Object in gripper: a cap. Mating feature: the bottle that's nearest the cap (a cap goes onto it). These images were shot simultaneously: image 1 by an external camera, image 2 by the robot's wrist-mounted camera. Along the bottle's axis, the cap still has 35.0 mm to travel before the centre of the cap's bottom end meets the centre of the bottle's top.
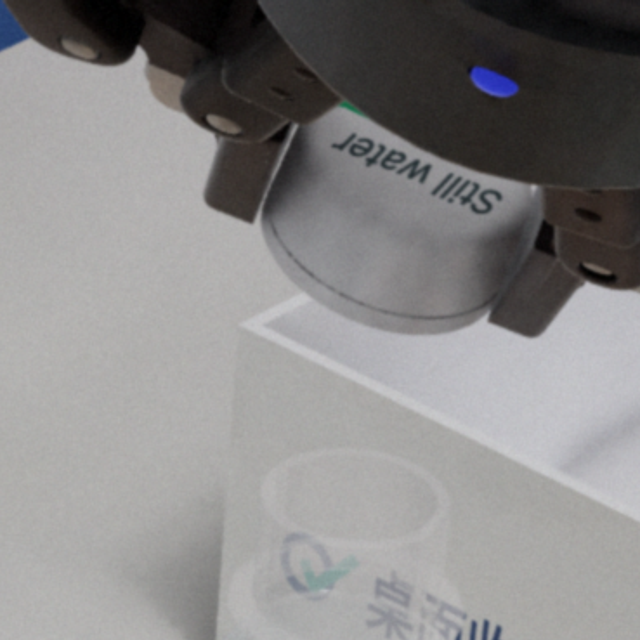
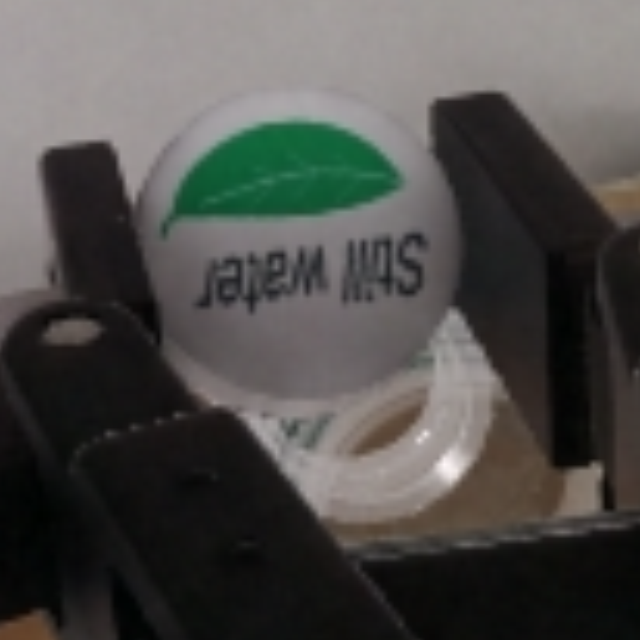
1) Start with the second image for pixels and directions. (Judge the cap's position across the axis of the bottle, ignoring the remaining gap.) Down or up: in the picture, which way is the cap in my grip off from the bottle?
up
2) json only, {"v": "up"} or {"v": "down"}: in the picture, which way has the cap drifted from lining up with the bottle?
{"v": "up"}
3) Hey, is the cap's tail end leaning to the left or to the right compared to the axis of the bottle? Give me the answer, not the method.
Right
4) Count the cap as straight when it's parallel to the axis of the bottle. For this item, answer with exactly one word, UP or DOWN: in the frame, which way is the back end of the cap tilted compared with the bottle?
DOWN
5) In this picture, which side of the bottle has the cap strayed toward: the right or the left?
It has strayed toward the left.
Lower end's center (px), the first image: (380, 250)
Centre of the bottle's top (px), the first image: (355, 496)
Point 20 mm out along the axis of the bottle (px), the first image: (367, 367)
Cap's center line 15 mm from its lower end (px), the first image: (416, 162)
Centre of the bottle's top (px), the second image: (340, 367)
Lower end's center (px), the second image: (281, 262)
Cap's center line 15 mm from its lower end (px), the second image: (298, 238)
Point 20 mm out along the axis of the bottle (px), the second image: (314, 332)
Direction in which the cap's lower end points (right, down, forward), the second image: [0.06, 0.21, 0.98]
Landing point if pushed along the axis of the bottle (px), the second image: (331, 332)
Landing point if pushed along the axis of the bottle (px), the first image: (359, 479)
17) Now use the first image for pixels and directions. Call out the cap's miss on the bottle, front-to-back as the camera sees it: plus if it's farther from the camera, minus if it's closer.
+4.4 mm
